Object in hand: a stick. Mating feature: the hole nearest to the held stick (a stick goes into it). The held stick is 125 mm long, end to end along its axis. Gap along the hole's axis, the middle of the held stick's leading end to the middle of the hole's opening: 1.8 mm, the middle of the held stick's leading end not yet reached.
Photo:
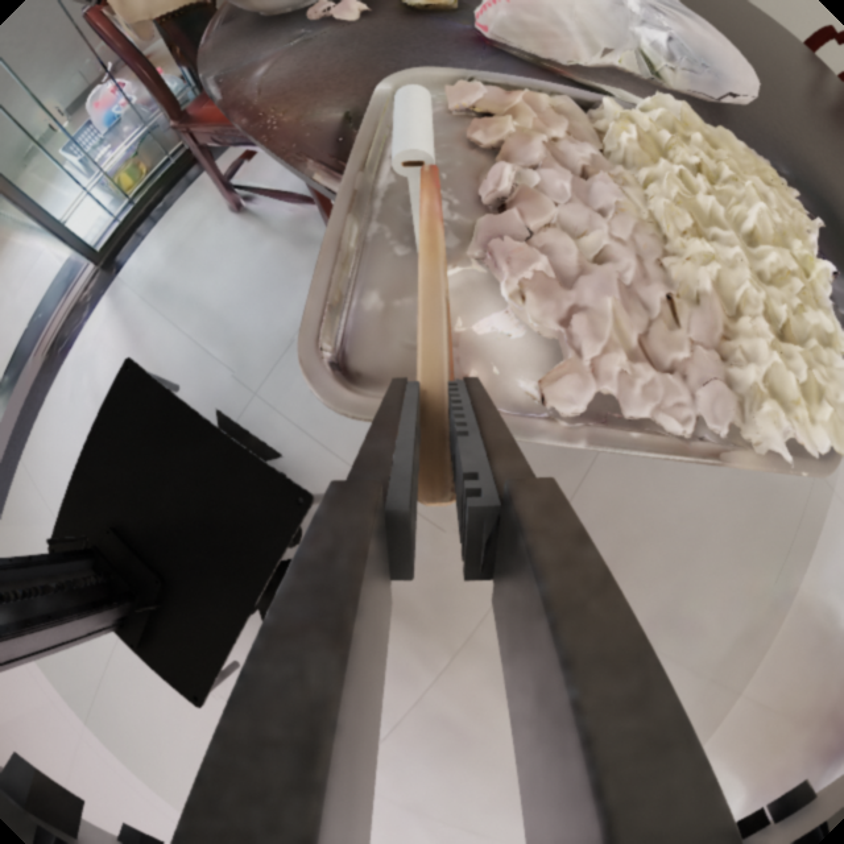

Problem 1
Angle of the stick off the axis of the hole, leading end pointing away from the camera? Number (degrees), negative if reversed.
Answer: +13
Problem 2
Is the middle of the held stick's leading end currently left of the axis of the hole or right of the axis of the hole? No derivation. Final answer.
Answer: right
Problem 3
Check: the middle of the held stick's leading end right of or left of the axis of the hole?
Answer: right
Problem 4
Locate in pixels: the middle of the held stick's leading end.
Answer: (429,166)
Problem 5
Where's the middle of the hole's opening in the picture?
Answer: (413,163)
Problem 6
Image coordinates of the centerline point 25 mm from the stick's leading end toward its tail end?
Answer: (430,202)
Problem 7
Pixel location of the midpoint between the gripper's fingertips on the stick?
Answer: (435,402)
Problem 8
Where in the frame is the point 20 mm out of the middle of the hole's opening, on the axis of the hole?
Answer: (413,200)
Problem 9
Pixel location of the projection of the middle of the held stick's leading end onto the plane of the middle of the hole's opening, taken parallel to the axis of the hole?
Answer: (429,163)
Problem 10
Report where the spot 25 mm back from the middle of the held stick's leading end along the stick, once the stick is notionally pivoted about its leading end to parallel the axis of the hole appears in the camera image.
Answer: (431,213)
